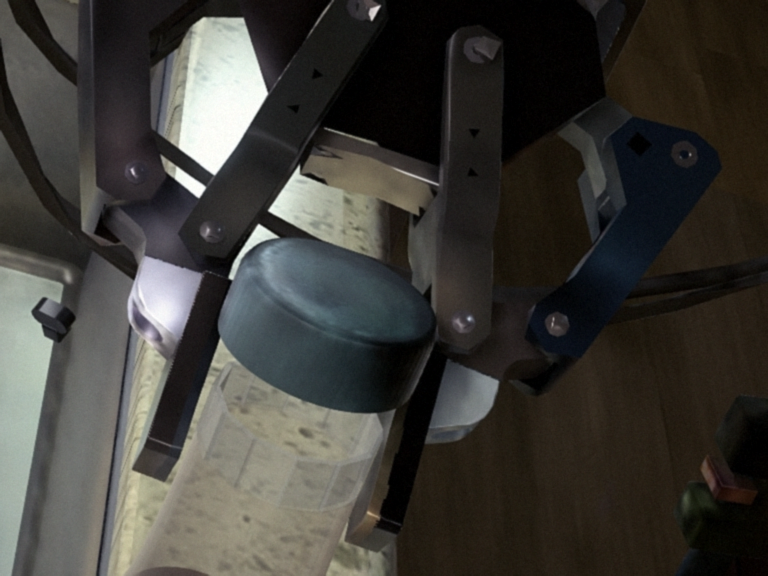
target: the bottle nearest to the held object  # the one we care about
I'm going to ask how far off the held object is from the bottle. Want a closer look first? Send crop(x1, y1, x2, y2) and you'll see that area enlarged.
crop(160, 240, 460, 540)
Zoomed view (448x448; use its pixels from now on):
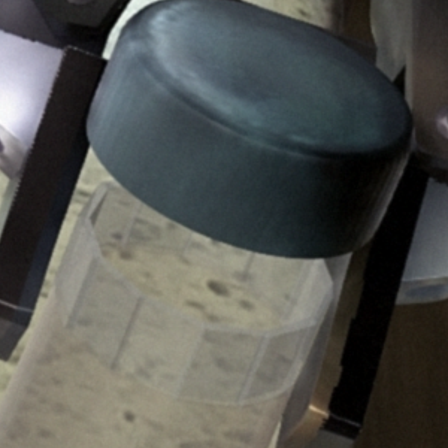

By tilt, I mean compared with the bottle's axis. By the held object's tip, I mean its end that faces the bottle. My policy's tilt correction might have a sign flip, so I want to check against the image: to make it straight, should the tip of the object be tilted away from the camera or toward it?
The tip should be tilted away from the camera.

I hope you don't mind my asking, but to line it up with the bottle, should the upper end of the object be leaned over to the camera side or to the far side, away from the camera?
Camera side

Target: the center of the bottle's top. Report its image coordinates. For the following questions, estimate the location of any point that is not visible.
(207, 252)

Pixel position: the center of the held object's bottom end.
(232, 171)

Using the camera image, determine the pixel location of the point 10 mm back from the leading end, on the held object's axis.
(258, 107)

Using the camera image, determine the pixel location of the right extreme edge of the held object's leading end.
(378, 230)

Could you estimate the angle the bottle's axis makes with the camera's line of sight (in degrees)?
59

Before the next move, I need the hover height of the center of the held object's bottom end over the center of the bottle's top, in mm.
10.8

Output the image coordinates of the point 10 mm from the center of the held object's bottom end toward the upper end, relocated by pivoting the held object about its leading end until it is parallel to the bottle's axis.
(257, 110)

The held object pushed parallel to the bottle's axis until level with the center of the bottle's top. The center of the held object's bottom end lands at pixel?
(205, 237)
